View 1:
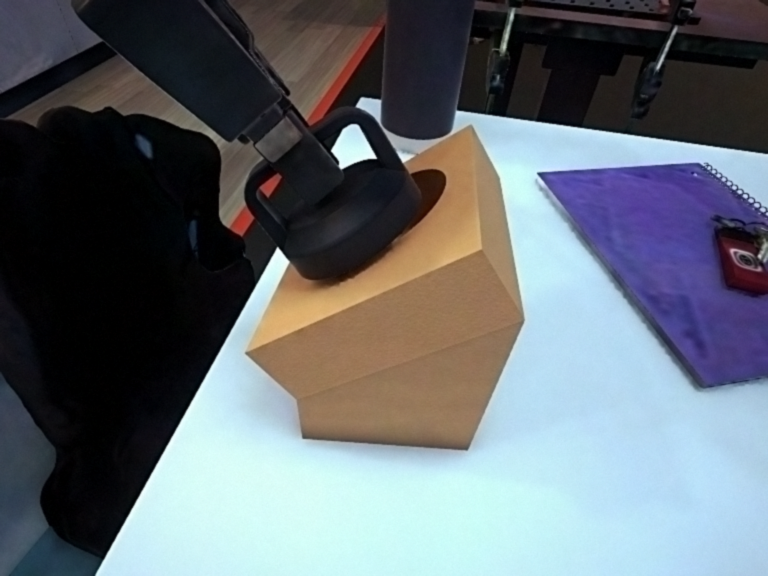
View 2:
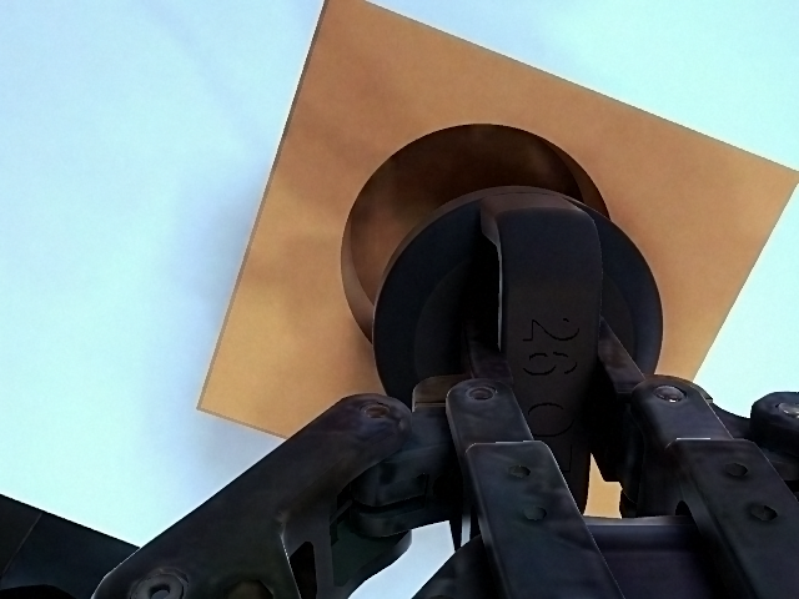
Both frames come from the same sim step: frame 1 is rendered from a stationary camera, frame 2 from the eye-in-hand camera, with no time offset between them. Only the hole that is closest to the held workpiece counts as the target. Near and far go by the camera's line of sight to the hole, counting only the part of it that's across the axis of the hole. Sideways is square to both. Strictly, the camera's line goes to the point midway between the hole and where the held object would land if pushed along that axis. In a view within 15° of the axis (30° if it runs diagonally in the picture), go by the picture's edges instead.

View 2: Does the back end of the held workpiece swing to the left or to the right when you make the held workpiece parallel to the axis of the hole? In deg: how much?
Left, 2°
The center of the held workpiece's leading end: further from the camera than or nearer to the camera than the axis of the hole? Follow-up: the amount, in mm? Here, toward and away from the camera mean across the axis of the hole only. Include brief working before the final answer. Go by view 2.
View 2: leading end at [509, 322], hole at [477, 264]
View 1: leading end at [357, 229], hole at [383, 214]
Let g be the gap along the axis, d the offset away from view 2's camera, and s the offset to the right in view 2
s ≈ 2.6 mm
In view 2 it looks 18.1 mm out along the axis: 0.26 g + 0.97 d - 0.02 s = 18.1
In view 1 it looks 1.3 mm out along the axis: 0.94 g - 0.12 d - 0.33 s = 1.3
Solving: g = 4.5 mm, d = 17.5 mm
Answer: Further, 17.5 mm
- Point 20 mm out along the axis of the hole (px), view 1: [362, 184]
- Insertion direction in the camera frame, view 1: [0.55, 0.69, 0.47]
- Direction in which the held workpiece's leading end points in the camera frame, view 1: [0.51, 0.70, 0.49]
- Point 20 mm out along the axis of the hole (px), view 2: [484, 283]
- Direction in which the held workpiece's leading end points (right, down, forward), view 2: [0.00, -0.25, 0.97]
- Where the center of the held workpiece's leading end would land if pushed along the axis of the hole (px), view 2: [507, 317]
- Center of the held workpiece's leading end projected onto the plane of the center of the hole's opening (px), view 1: [362, 236]
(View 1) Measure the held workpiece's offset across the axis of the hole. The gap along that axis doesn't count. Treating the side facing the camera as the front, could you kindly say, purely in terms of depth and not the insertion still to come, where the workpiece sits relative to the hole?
In front of it
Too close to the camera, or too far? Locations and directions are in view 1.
Too close.
